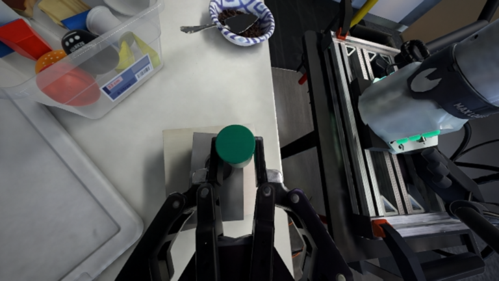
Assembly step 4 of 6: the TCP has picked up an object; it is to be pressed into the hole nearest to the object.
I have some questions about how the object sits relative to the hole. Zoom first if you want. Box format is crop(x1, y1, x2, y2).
crop(170, 90, 290, 210)
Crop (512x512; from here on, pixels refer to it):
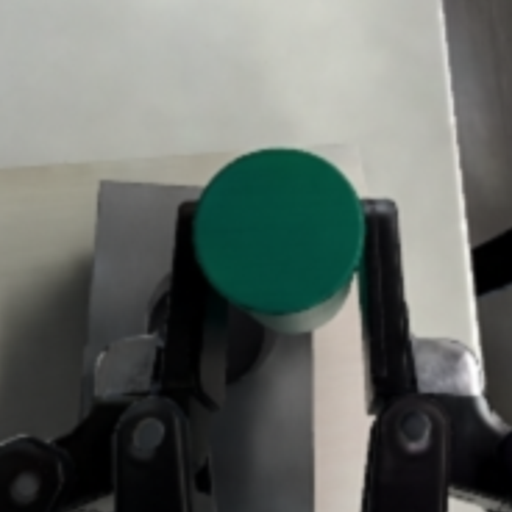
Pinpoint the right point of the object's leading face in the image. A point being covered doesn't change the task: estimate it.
[351, 277]
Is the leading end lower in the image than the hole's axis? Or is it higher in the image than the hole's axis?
Higher
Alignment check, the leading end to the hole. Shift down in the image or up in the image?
Down
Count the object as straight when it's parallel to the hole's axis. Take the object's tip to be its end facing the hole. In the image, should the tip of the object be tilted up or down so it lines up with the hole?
down
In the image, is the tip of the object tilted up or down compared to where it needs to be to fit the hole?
up
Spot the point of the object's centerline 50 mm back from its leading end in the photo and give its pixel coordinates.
[282, 240]
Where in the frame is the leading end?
[294, 276]
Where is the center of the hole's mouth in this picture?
[213, 319]
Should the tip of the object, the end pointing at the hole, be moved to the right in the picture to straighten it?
No
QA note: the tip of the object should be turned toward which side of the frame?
Left
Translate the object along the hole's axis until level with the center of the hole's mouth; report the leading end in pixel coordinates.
[290, 280]
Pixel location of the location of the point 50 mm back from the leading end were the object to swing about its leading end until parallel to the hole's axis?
[345, 225]
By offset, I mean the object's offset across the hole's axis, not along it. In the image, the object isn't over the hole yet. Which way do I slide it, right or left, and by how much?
Left, 19.5 mm
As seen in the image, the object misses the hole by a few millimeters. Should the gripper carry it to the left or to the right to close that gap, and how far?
To the left, 19.5 mm
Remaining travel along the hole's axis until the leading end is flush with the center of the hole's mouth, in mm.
Can't tell exactly when looking along the axis: about 0 to 15 mm. A side view would help.
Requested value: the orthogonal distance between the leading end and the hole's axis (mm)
22.5 mm
